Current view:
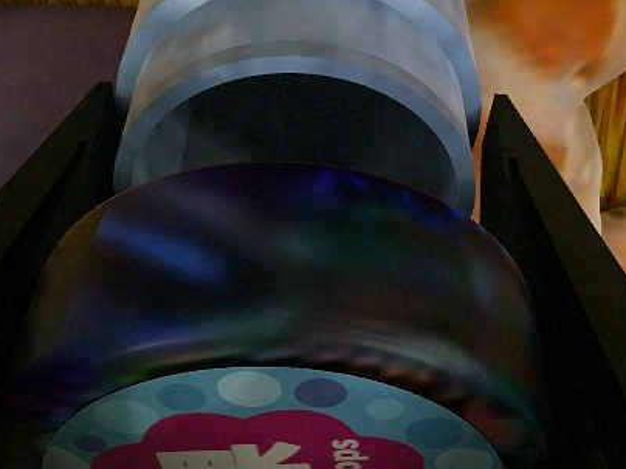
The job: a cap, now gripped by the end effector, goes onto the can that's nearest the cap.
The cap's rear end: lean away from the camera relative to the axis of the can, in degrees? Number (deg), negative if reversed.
0.0
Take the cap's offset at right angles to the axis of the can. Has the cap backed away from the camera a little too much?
Yes
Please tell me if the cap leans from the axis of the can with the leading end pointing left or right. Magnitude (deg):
0.9° right
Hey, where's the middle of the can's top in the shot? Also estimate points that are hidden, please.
[296, 202]
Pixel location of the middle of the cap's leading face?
[288, 336]
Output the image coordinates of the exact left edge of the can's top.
[112, 193]
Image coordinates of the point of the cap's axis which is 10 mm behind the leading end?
[281, 424]
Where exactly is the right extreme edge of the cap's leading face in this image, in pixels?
[527, 348]
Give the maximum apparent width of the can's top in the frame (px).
365
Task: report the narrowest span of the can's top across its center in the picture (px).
256
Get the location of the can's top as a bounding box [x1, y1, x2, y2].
[112, 55, 476, 313]
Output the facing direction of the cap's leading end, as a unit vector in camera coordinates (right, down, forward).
[0.00, -0.68, 0.73]
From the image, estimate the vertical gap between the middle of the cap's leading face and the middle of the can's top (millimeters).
15.5
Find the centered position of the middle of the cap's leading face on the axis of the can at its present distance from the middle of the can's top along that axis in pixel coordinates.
[290, 314]
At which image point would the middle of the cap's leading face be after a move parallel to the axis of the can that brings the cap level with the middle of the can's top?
[293, 225]
